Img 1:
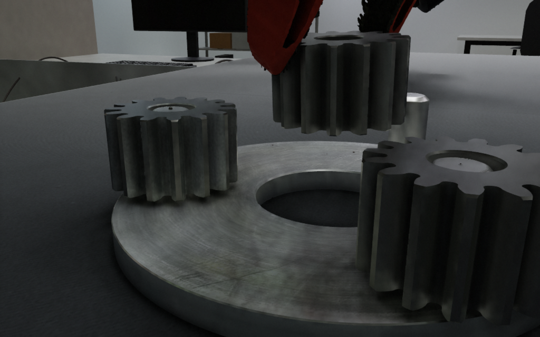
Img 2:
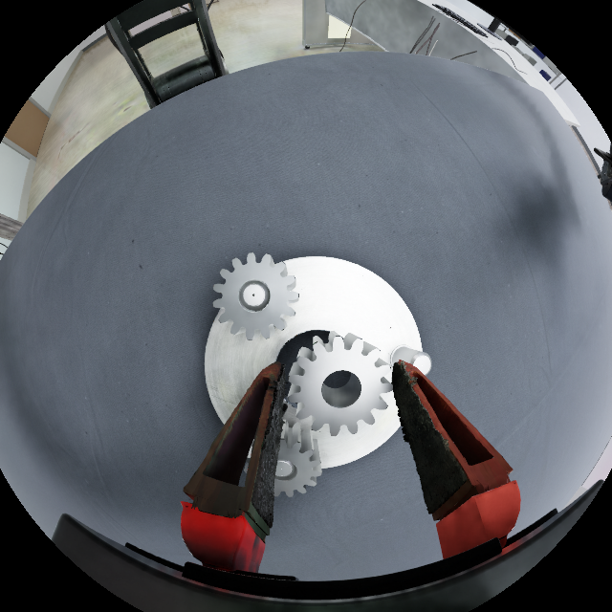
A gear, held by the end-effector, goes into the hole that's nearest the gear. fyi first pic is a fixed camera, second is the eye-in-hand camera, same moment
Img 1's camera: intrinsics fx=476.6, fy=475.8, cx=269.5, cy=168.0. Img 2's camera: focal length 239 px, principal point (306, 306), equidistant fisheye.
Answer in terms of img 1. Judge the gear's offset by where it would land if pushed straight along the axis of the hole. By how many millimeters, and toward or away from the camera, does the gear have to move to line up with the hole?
8.6 mm toward the camera.
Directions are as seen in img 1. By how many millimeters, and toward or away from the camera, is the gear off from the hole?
8.6 mm away from the camera.
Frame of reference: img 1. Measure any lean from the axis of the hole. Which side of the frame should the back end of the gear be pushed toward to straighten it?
Right
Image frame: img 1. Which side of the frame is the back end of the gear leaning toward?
Left
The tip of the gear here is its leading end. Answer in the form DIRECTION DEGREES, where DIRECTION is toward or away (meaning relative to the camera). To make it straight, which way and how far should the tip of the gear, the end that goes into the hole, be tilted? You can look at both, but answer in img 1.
toward 3.5
